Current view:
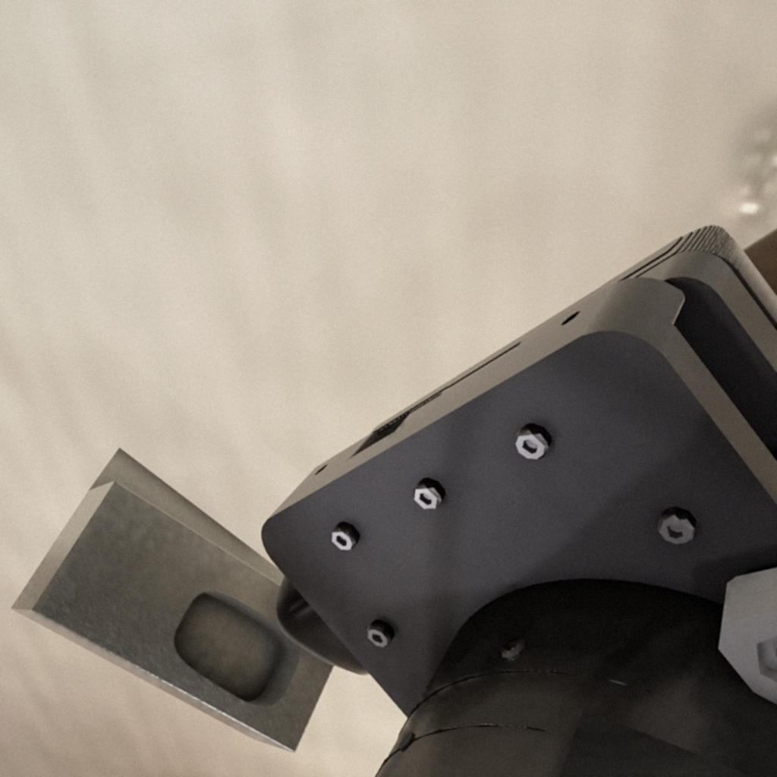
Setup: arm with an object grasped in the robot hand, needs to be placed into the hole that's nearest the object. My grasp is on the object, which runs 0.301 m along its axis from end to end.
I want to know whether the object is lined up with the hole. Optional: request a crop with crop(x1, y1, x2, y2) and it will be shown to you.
crop(110, 407, 480, 777)
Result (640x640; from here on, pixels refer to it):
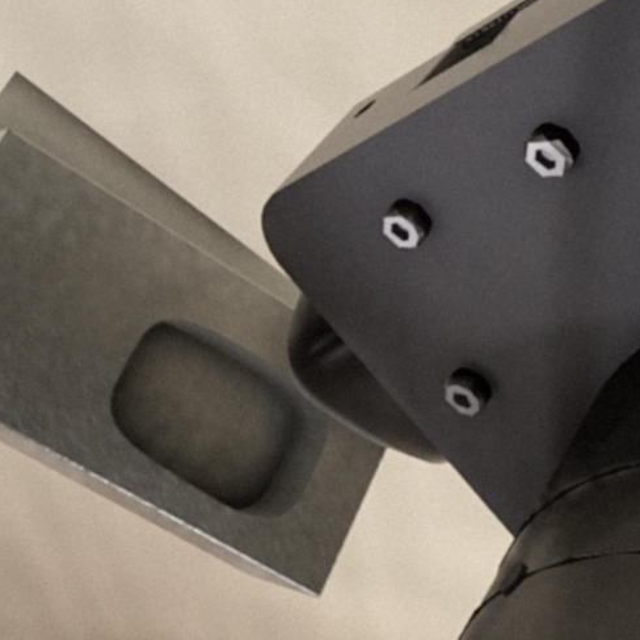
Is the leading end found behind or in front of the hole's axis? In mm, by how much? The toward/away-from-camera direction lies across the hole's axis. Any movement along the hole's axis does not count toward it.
Behind, 17.1 mm
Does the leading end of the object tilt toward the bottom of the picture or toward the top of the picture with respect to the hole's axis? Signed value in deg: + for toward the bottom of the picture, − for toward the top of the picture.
21
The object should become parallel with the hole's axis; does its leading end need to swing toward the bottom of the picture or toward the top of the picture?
Up
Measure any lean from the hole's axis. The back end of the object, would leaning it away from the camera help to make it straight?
No
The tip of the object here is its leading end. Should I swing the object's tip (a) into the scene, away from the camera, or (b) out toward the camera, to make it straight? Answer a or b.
a
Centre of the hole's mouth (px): [223, 417]
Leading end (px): [349, 387]
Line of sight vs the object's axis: 43°
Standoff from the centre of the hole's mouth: 13.7 mm
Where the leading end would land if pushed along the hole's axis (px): [313, 385]
